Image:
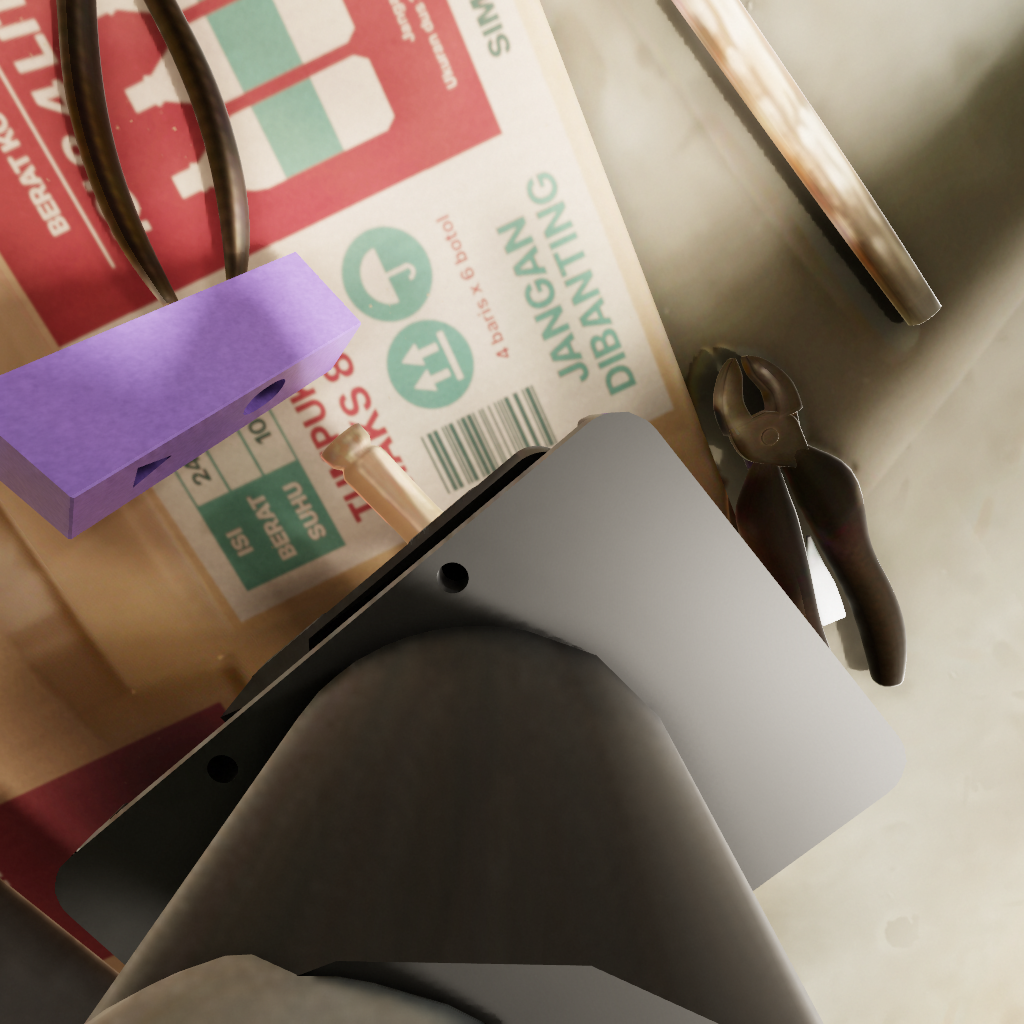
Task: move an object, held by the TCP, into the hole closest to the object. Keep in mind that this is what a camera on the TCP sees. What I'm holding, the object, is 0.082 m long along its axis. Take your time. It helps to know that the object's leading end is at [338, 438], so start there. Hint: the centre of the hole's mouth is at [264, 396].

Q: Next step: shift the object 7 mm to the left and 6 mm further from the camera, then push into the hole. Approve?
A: Yes. It's already straight, so go ahead.
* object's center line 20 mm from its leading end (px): [386, 488]
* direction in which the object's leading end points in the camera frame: [-0.67, -0.72, -0.20]

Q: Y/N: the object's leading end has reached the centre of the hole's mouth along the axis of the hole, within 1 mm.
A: no
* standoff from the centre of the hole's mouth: 24 mm
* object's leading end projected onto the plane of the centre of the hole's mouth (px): [278, 378]
